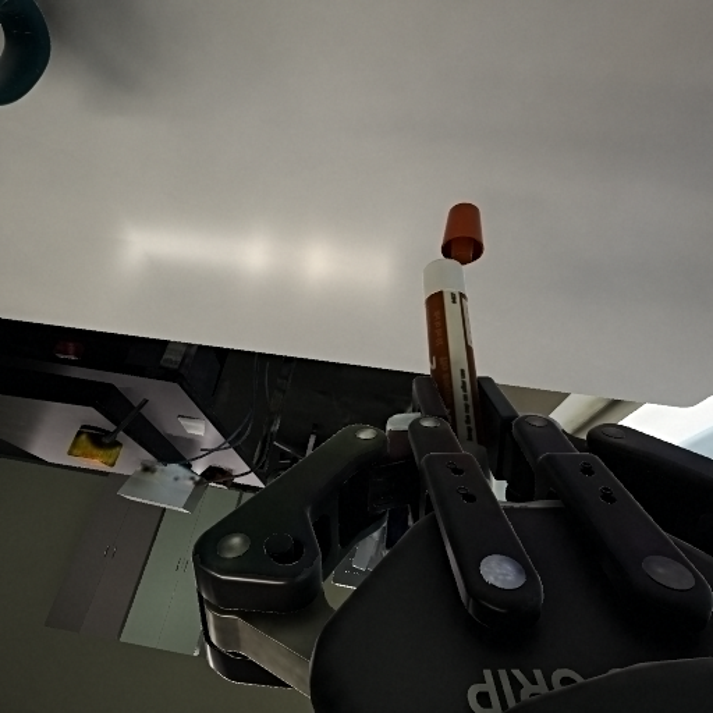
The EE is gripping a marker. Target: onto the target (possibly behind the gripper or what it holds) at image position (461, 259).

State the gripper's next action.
Tilt the marker's back end 8 degrees left, pivoting on its leading end. Move the marker 7.9 mm right and 3.2 mm away from the camera. Then push it straight on.
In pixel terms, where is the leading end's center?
(442, 271)
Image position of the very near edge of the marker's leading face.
(443, 257)
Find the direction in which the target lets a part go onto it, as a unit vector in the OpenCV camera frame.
[0.16, -0.86, 0.48]
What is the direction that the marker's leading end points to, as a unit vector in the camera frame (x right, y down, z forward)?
[0.02, -0.87, 0.50]
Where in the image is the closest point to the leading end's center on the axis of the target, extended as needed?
(460, 276)
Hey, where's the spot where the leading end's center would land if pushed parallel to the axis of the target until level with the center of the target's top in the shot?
(443, 254)
